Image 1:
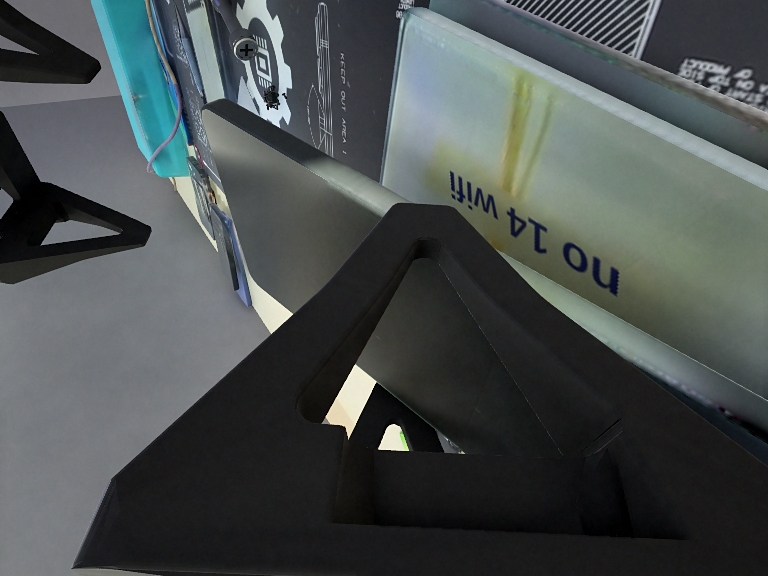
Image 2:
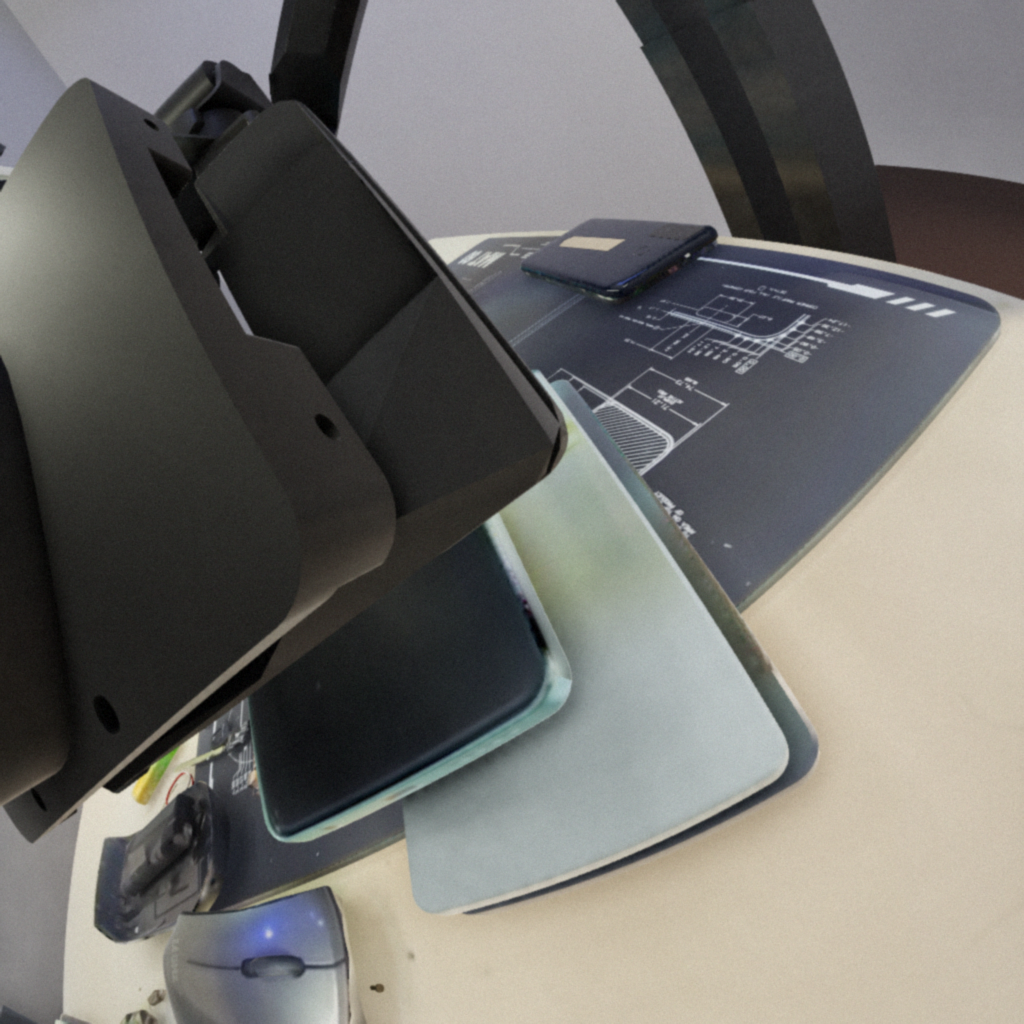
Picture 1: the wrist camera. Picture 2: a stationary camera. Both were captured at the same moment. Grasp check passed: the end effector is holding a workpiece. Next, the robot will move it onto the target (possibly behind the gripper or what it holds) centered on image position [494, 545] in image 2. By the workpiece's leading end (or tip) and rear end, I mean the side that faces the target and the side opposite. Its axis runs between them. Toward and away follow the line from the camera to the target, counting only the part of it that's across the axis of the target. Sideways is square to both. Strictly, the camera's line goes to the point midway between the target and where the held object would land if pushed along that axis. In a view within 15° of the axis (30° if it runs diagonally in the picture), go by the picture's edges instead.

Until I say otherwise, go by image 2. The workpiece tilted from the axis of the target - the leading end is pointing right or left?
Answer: right

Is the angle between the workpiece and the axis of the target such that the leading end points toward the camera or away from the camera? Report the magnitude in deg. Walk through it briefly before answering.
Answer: Leading end at (343, 496)
10 mm back along its center line: (317, 480)
If it were straight, that would be at (319, 472)
The difference has a component of 2.5 px toward the camera
At about 1.13 px/mm, that's 2.5 / 1.13 = 2.2 mm
Its rear end leans asin(2.2 / 10) = 13° that way, so its leading end points away from the camera
=> 13° away

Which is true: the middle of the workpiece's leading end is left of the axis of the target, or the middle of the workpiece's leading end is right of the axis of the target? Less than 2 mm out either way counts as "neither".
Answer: left

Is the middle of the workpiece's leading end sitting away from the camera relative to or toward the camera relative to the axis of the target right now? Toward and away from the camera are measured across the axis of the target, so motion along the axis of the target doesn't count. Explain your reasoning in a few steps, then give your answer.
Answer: Image 2: leading end at (343, 496), target at (494, 545)
Image 1: leading end at (416, 314), target at (561, 253)
Let g be the gap along the axis, d the offset away from image 2's camera, and s the offset to the right in image 2
s ≈ -19.9 mm
In image 2 it looks 38.2 mm out along the axis: 0.8 g + 0.59 d + 0.06 s = 38.2
In image 1 it looks -1.6 mm across the axis (down is positive): -0.62 d - 0.79 s = -1.6
Solving: g = 28.6 mm, d = 27.9 mm
=> away

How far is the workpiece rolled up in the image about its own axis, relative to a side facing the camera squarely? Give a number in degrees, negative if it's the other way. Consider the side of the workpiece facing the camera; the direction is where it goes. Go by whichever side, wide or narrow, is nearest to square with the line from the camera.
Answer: -32
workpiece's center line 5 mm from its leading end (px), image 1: (406, 323)
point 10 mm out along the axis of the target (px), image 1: (536, 264)
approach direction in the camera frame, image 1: [0.82, -0.33, 0.46]
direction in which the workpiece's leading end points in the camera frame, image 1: [0.65, -0.55, 0.52]
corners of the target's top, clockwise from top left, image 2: (386, 466), (536, 365), (801, 760), (410, 917)
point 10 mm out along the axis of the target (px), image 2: (473, 521)
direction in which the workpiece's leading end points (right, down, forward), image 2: [0.52, 0.41, 0.75]
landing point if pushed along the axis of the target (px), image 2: (406, 556)
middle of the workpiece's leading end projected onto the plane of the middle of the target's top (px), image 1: (481, 284)

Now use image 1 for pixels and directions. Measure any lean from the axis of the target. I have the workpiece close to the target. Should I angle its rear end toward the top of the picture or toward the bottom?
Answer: Top
